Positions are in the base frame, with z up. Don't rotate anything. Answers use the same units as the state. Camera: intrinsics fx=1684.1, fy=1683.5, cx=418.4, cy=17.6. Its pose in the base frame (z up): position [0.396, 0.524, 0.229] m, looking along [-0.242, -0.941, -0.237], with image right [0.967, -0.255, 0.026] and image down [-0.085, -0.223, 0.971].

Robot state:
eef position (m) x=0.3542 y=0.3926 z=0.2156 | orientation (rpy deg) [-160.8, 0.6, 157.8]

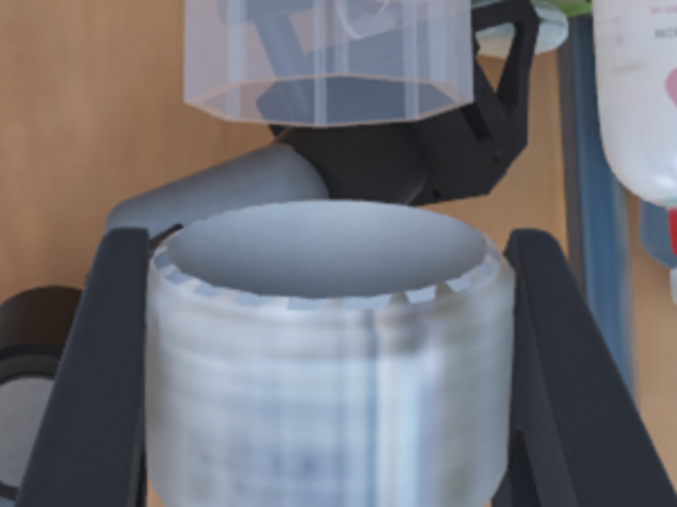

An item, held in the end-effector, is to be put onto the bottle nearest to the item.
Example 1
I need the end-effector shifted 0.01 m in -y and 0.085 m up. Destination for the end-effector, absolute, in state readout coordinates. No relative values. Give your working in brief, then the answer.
Now at x=0.3542 y=0.3926 z=0.2156
Move by x=0.0000 y=-0.0100 z=0.0850
x: 0.3542 + 0.0000 = 0.3542
y: 0.3926 - 0.0100 = 0.3826
z: 0.2156 + 0.0850 = 0.3006
Final answer: x=0.3542 y=0.3826 z=0.3006
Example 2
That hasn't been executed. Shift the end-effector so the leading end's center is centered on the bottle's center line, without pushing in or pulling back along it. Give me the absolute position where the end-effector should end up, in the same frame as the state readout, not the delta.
x=0.3527 y=0.3868 z=0.2156
